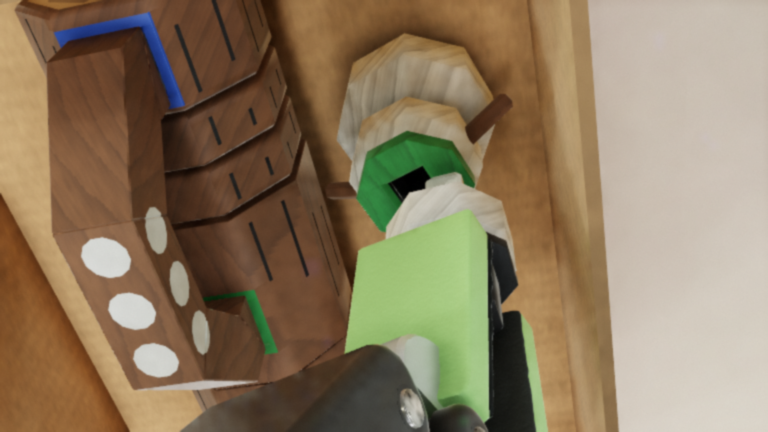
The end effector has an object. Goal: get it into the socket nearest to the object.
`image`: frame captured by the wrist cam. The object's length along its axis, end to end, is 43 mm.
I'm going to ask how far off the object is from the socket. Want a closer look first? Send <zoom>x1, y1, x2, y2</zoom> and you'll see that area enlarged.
<zoom>330, 60, 540, 270</zoom>
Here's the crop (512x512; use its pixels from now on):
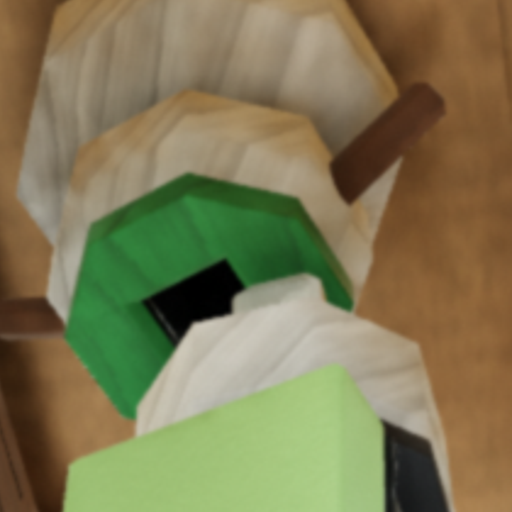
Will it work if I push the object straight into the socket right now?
No. Tilt the object's rear end 4° closer to the camera, pivoting on its leading end. Turn it 14° counterclockwise, as seen from its rear end. Shift the object 7.2 mm left and 2.6 mm farther from the camera. Then push it straight in.
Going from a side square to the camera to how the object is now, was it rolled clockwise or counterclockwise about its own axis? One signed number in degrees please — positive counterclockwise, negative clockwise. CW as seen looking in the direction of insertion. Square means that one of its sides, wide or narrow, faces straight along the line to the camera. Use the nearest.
13
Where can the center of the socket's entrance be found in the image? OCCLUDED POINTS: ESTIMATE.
(208, 322)
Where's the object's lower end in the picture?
(286, 301)
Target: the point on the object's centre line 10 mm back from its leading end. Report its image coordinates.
(288, 369)
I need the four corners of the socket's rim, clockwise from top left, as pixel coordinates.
(130, 306), (228, 256), (284, 339), (188, 386)
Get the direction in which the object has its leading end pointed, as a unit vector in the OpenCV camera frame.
[0.04, -0.62, 0.79]
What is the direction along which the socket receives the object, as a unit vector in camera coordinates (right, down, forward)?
[0.04, -0.55, 0.83]
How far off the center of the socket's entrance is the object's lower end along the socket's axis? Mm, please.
0.7 mm
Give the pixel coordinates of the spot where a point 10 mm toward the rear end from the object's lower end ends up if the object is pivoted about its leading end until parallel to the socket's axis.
(289, 362)
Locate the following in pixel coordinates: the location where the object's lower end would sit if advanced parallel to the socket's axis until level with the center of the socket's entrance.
(285, 297)
